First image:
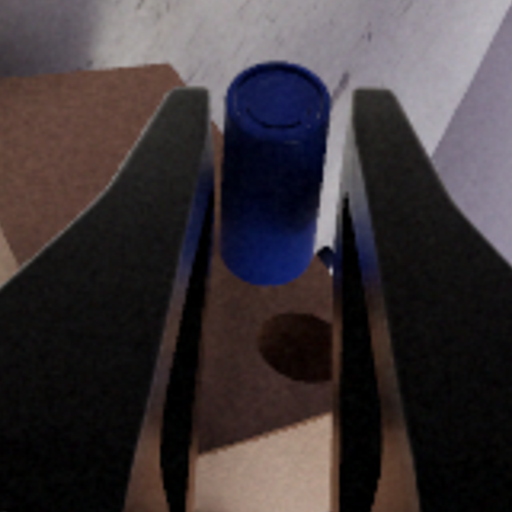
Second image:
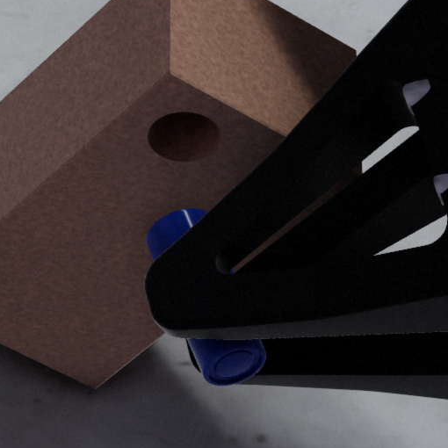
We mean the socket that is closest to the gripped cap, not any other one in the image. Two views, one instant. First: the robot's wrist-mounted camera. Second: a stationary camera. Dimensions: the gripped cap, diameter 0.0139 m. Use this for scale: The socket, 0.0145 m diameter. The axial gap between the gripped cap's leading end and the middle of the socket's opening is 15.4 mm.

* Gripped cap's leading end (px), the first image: [266, 245]
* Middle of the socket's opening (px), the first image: [303, 346]
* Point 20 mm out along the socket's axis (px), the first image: [339, 256]
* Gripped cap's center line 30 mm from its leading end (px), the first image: [276, 119]
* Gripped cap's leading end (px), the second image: [178, 230]
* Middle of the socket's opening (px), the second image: [184, 137]
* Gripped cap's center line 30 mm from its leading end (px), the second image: [228, 349]
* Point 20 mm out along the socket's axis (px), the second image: [184, 213]
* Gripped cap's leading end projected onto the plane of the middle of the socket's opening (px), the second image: [179, 172]
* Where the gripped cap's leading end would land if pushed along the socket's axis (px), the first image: [243, 314]
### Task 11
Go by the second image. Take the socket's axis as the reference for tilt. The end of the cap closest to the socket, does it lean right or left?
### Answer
It leans left.
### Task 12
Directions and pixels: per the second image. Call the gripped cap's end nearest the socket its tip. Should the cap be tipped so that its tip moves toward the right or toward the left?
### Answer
Its tip should move toward the right.
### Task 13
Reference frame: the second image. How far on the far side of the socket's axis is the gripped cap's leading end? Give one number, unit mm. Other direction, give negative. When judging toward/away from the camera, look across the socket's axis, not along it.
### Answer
10.5
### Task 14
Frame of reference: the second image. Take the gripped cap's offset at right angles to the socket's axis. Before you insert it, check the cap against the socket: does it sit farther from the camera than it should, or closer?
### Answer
Farther
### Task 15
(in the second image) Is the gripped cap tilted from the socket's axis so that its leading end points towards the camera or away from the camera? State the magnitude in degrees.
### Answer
Towards, 4°
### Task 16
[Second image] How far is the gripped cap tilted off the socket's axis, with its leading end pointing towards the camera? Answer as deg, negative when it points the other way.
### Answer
4
